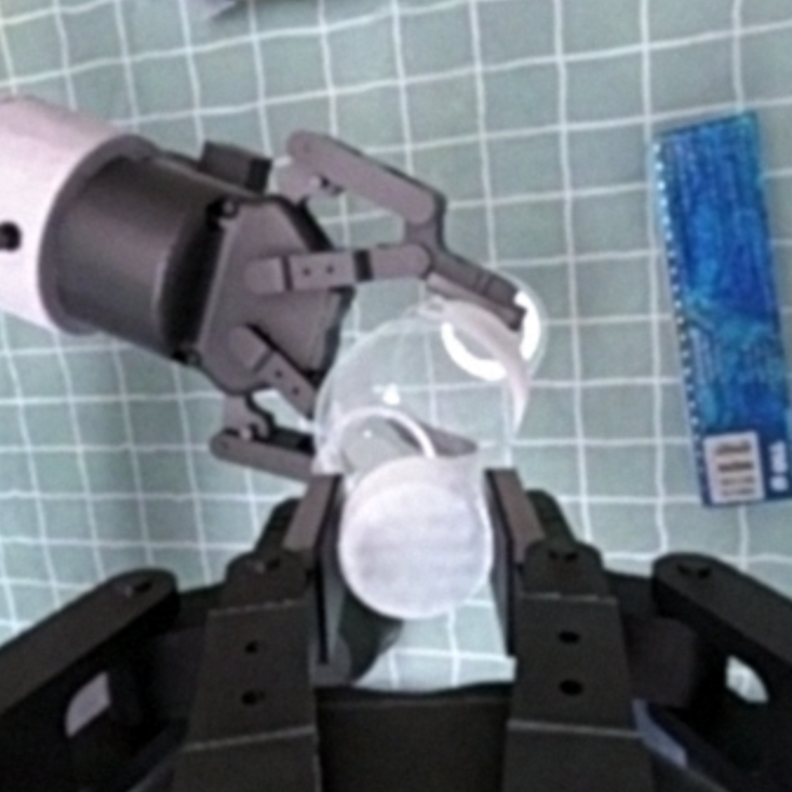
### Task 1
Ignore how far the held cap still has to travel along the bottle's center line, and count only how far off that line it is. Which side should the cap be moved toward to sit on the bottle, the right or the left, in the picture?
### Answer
left

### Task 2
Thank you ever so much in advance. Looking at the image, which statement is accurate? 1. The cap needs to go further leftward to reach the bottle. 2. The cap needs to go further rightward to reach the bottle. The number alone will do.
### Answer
1

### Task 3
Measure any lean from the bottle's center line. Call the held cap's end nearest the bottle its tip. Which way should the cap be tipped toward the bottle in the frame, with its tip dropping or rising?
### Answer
dropping

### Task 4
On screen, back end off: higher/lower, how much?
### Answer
Lower, 4°

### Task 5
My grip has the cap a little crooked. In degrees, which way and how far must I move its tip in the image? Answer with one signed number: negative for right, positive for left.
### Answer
-15°

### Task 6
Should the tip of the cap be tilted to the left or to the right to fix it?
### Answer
The tip should be tilted to the right.

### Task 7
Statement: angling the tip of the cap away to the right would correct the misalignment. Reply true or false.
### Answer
true
